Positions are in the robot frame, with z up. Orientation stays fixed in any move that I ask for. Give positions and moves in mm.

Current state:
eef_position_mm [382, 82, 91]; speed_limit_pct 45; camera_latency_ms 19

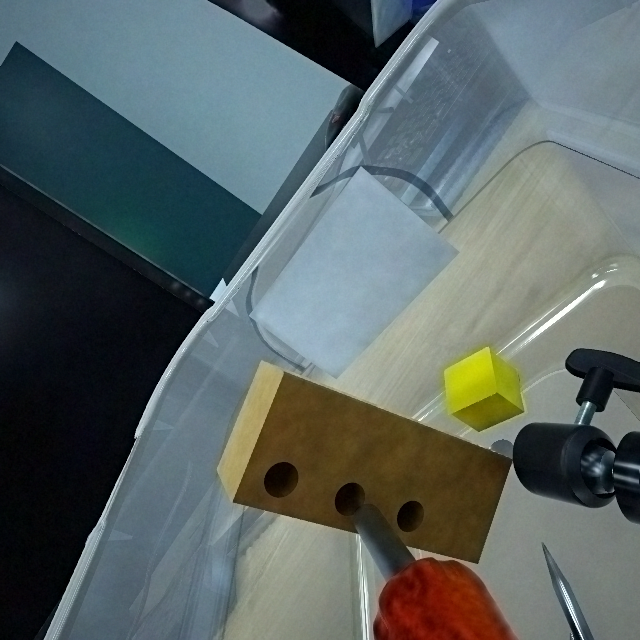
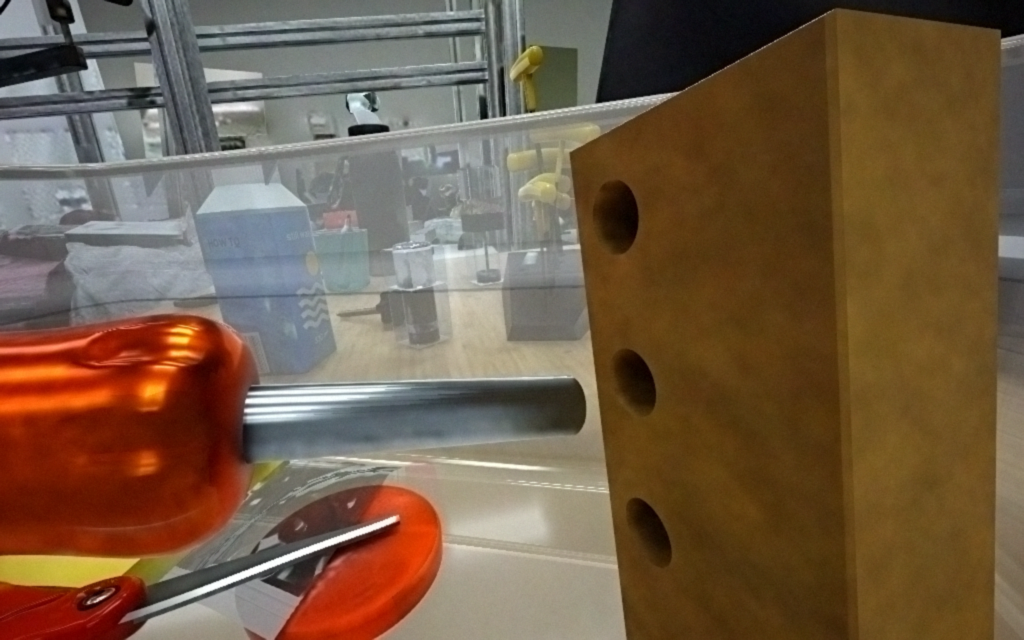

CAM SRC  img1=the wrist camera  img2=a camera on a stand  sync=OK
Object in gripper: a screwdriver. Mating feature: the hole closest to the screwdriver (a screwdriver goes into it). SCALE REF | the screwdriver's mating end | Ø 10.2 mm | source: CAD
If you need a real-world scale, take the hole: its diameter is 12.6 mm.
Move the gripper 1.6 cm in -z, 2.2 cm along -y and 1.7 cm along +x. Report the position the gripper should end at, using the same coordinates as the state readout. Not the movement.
[399, 60, 75]
